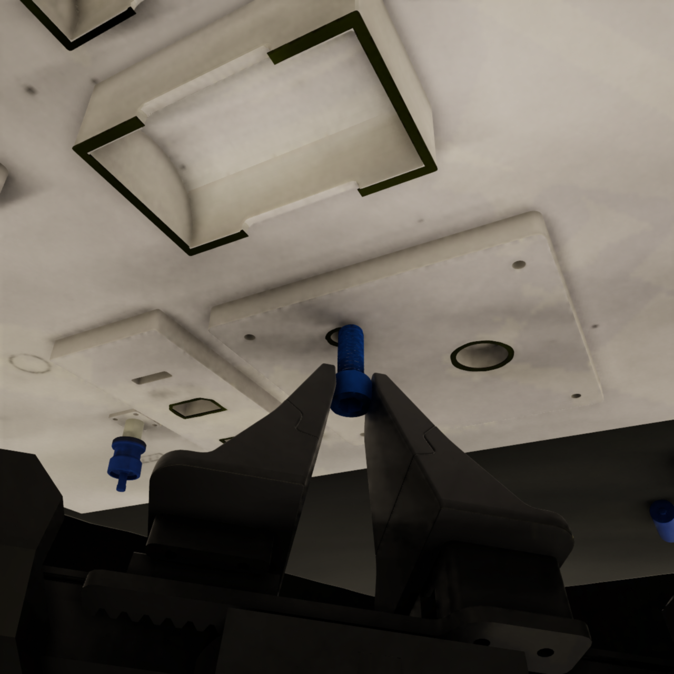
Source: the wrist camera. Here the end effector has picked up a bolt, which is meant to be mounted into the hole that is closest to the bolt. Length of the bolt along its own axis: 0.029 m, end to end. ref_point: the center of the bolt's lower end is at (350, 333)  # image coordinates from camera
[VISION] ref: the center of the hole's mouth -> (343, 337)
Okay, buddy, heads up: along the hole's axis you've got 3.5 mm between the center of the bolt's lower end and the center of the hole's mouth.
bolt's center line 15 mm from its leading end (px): (350, 368)
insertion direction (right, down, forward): [0.02, -0.85, 0.53]
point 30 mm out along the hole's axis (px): (342, 419)
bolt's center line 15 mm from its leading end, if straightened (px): (350, 374)
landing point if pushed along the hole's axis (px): (351, 323)
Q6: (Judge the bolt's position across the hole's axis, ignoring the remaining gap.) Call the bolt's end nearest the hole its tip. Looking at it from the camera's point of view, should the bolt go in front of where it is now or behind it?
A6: behind
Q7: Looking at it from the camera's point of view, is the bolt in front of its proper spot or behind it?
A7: front
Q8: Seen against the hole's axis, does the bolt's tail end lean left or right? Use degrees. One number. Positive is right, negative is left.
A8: 0
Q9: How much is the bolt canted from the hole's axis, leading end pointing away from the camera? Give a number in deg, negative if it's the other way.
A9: 11
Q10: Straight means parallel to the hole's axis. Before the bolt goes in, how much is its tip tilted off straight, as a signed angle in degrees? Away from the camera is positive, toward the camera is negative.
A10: +11°
